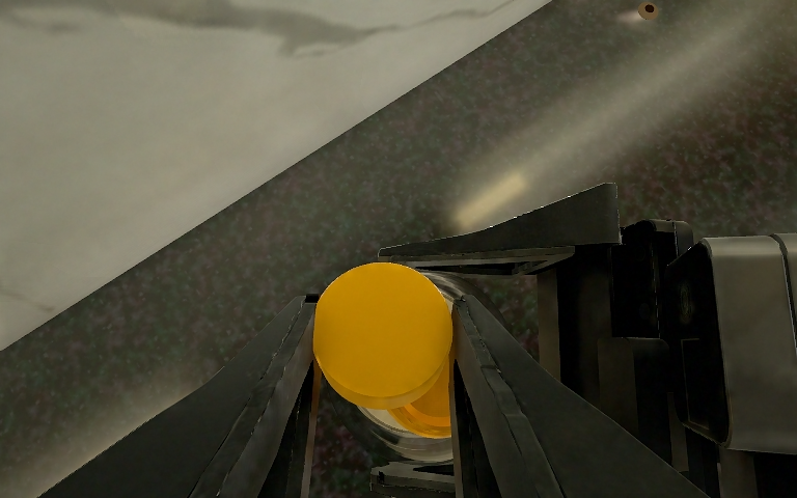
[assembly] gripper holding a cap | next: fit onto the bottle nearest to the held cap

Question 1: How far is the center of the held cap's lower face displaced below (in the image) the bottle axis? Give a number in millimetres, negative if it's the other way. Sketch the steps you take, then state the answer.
Leading end at [382, 341], bottle at [442, 376]
Gap along the axis ≈ 5.4 mm
Pushed straight on, it lands at [382, 342]
Its miss has a component of 34.8 px toward the top of the picture
Scale that way ≈ 4.39 px/mm
Offset = 34.8 / 4.39 = 7.9 mm
So: -7.9
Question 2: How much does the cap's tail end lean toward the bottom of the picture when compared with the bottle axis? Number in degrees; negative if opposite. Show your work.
Leading end at [382, 341]
10 mm back along its center line: [382, 328]
If it were straight, that would be at [381, 341]
The difference has a component of 12.6 px toward the top of the picture
At about 4.99 px/mm, that's 12.6 / 4.99 = 2.5 mm
Its tail end leans asin(2.5 / 10) = 14° that way, so its leading end points toward the bottom of the picture
So: -14
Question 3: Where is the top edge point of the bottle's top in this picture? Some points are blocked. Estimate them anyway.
[441, 322]
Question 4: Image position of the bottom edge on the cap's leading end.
[381, 410]
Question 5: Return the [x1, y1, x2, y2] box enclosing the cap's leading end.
[317, 281, 447, 409]
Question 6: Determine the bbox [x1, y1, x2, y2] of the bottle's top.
[388, 322, 495, 433]
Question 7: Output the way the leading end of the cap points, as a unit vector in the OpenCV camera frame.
[-0.02, 0.45, 0.89]
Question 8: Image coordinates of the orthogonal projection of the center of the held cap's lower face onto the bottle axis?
[444, 378]
